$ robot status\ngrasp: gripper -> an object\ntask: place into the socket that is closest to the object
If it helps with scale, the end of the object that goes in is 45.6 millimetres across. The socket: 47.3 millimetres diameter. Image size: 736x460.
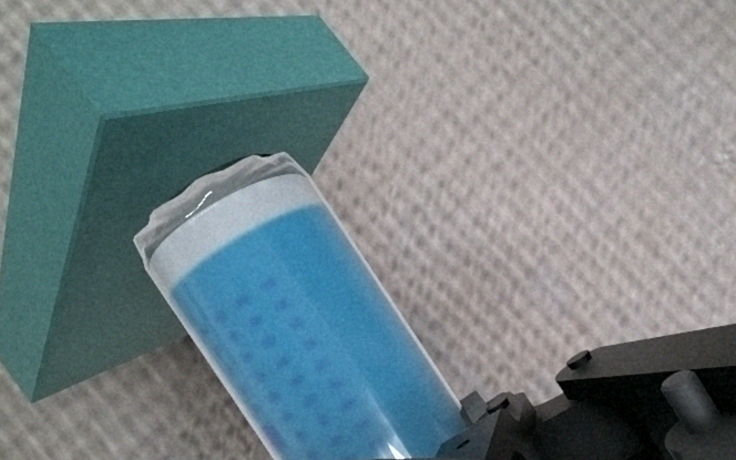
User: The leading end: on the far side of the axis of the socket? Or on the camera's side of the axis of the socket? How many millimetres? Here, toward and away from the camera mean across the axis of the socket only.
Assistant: 25.5 mm to the camera's side

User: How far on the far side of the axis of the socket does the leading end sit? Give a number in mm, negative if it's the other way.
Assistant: -25.5

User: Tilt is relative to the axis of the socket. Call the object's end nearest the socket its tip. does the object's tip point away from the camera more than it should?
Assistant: no

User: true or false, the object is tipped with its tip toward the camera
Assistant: true

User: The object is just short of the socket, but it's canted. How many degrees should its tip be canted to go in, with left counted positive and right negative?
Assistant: +3.9°

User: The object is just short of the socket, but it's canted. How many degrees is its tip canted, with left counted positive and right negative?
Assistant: -3.9°
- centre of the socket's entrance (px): (220, 211)
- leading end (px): (216, 200)
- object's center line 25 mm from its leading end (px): (272, 284)
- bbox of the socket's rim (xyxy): [143, 153, 289, 263]
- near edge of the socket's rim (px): (195, 178)
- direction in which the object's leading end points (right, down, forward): [-0.55, -0.84, -0.04]
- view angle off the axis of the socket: 65.8 degrees
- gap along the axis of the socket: 8.6 mm
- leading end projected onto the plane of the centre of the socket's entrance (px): (196, 174)
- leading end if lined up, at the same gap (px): (238, 234)
